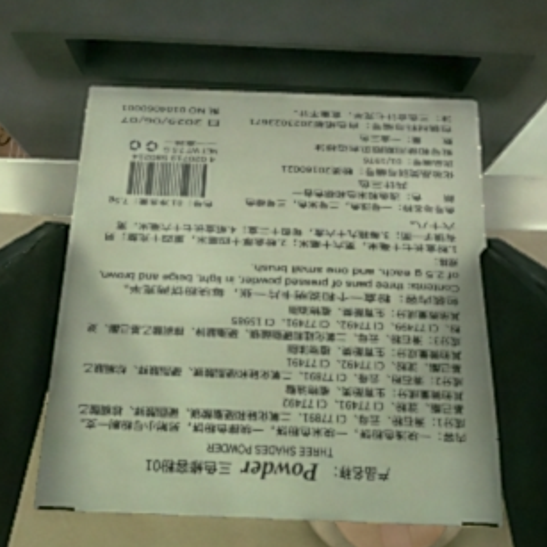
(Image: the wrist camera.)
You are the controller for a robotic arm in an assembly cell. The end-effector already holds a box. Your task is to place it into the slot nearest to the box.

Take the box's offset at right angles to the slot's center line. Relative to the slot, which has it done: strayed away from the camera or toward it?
away

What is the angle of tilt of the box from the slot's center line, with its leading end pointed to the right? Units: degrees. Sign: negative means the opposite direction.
0

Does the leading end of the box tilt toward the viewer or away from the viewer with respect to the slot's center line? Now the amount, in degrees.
2° away

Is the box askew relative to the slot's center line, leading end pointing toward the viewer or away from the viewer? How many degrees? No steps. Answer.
2° away
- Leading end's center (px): (282, 107)
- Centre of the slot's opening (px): (272, 66)
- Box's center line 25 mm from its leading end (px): (278, 224)
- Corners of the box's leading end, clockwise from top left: (88, 84), (478, 99), (460, 129), (103, 115)
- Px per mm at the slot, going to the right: 5.1
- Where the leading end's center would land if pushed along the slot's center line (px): (283, 89)
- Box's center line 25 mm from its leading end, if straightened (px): (277, 224)
